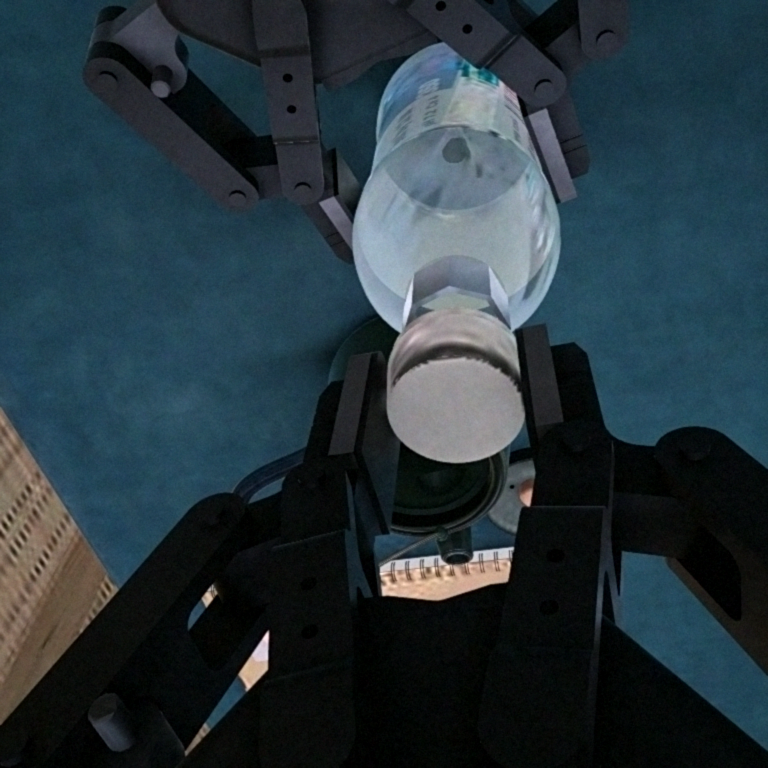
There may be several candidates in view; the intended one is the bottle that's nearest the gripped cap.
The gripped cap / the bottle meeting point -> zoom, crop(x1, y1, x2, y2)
crop(370, 230, 600, 460)
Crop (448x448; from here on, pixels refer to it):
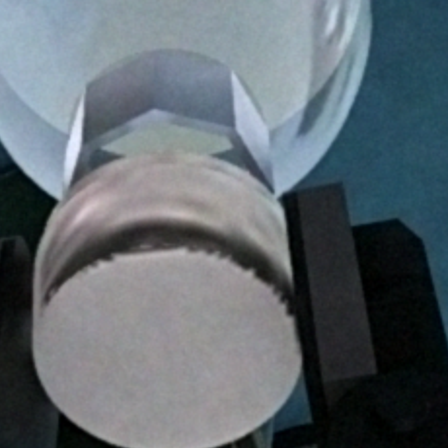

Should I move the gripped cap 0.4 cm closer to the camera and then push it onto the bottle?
Yes. It's already straight, so go ahead.

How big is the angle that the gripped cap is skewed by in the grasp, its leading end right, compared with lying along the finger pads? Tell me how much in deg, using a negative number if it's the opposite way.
0

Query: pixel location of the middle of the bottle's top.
(166, 203)

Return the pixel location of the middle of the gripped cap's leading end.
(167, 256)

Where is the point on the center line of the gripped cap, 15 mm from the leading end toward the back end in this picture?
(168, 334)

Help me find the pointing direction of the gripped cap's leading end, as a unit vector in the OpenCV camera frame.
[0.06, -0.59, 0.80]

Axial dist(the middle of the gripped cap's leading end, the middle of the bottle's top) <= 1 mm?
no

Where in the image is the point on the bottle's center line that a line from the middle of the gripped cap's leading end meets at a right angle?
(166, 229)

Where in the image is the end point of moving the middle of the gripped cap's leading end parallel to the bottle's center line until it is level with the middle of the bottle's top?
(167, 230)

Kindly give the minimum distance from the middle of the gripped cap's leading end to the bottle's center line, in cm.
0.4 cm
